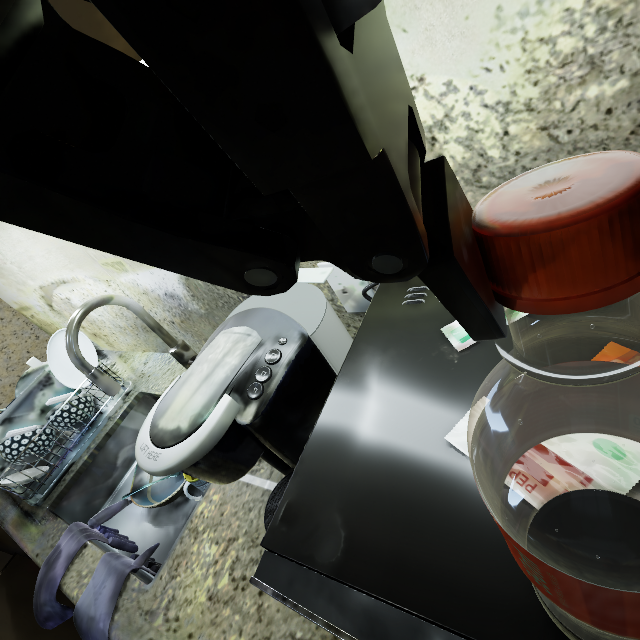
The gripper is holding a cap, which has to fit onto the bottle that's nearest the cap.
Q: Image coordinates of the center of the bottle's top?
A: (573, 319)
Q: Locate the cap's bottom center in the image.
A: (568, 267)
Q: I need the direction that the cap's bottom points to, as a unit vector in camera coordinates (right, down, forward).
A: [0.45, 0.77, 0.44]
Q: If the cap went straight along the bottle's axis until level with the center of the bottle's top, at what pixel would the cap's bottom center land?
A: (575, 319)
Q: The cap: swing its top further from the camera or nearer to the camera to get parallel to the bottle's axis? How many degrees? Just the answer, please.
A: 9 deg nearer
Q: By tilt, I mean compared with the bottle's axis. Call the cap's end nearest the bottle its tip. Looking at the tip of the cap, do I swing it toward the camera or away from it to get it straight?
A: Away
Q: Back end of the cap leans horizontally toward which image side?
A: Left
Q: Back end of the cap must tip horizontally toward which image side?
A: Right
